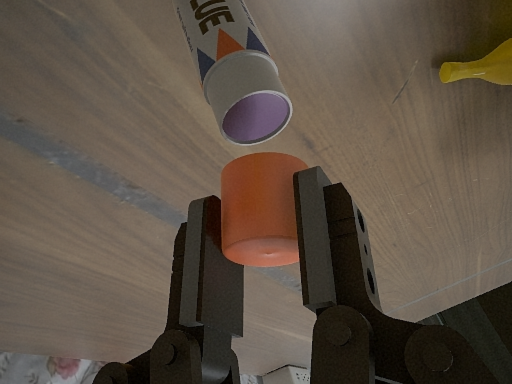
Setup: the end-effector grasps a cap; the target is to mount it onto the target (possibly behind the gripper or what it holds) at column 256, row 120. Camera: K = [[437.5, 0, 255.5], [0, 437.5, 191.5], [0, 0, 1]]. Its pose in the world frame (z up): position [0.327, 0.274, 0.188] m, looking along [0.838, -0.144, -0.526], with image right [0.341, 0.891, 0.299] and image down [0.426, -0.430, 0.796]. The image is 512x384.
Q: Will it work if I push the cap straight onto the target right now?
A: No. Swing the cap's back end 16° right and 2° closer to the camera, pivoting on its leading end. Shift the cap 0.4 cm right and 0.2 cm closer to the camera. Then push it straight on.
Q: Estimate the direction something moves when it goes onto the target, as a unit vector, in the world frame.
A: [0.00, 0.00, -1.00]
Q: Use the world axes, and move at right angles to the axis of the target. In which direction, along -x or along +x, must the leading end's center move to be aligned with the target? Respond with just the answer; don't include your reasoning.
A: -x
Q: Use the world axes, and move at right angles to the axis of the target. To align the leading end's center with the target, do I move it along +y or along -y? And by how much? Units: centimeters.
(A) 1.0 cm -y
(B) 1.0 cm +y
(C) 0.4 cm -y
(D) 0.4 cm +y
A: D
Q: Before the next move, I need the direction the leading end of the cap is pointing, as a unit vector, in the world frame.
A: [-0.01, 0.29, -0.96]
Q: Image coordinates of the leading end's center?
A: [265, 175]
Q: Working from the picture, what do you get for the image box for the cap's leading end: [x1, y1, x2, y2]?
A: [220, 151, 309, 195]
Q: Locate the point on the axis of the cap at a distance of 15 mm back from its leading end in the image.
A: [267, 220]
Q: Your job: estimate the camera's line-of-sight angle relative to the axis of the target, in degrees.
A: 50
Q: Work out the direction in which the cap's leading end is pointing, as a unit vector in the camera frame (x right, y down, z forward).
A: [-0.03, -0.89, 0.46]
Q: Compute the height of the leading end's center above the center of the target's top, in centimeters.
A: 2.0
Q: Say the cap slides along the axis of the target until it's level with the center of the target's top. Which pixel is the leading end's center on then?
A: [246, 129]
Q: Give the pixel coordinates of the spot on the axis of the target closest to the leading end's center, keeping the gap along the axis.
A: [276, 166]
